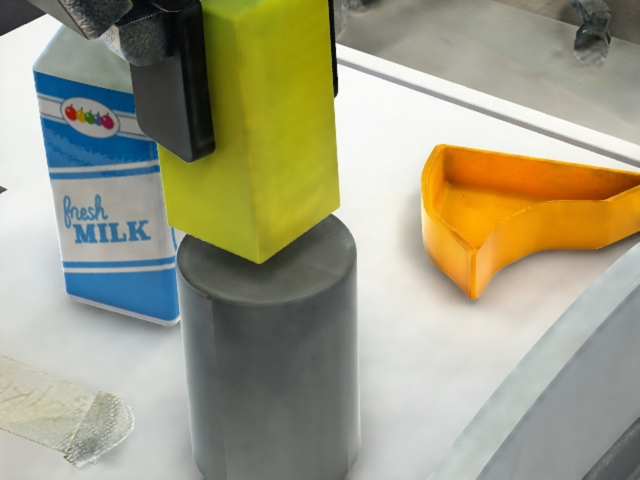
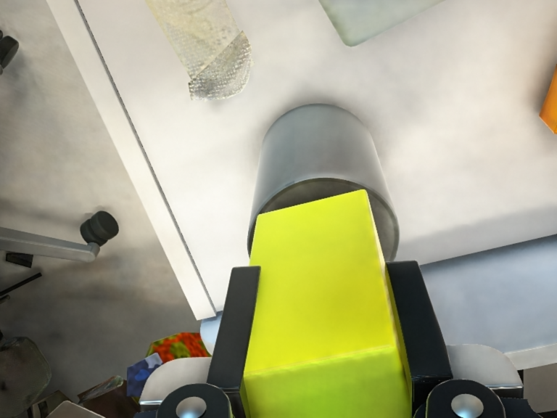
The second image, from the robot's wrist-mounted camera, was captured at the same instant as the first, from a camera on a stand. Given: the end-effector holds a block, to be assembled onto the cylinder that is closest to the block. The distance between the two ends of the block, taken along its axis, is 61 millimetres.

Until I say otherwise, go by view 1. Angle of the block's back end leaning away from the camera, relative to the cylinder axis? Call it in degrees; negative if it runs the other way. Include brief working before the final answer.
If it were straight, the block would be seen about 57° from end-on
It's seen about 57° from end-on
Its back end leans 57 - 57 = 0°
So: 0

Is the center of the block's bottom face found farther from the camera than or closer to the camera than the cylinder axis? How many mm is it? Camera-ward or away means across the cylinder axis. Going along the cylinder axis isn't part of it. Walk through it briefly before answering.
View 1: leading end at (254, 217), cylinder at (264, 250)
View 2: leading end at (324, 247), cylinder at (323, 243)
Let g be the gap along the axis, d the offset away from view 1's camera, and s the offset to the right in view 1
s ≈ -1.9 mm
In view 1 it looks 8.0 mm out along the axis: 0.83 g + 0.56 d = 8.0
In view 2 it looks 1.0 mm out along the axis: 0.53 g - 0.69 d + 0.5 s = 1.0
Solving: g = 7.6 mm, d = 3.0 mm
So: Farther, 3.0 mm

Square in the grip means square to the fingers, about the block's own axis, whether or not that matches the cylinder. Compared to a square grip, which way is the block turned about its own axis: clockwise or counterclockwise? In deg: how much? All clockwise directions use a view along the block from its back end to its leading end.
Counterclockwise, 11 degrees

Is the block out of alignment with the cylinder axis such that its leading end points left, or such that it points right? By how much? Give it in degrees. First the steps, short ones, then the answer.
Leading end at (254, 217)
50 mm back along its center line: (235, 23)
If it were straight, that would be at (242, 24)
The difference has a component of 6.7 px left
At about 4.61 px/mm, that's 6.7 / 4.61 = 1.5 mm
Its back end leans asin(1.5 / 50) = 2° that way, so its leading end points right
So: Right, 2 degrees
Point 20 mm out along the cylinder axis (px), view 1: (260, 178)
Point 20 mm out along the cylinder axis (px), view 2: (326, 285)
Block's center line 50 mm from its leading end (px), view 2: (329, 379)
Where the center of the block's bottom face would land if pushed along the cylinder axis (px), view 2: (323, 232)
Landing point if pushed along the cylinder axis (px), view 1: (256, 243)

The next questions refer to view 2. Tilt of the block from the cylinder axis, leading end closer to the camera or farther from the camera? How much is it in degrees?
Farther, 1 degree

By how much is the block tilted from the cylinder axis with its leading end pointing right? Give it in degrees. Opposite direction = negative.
+1

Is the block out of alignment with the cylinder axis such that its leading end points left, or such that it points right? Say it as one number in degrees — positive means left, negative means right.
-1

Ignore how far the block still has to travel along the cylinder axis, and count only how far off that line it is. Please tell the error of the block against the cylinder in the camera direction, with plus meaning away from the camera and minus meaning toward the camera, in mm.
-3.6 mm

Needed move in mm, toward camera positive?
-3.6 mm
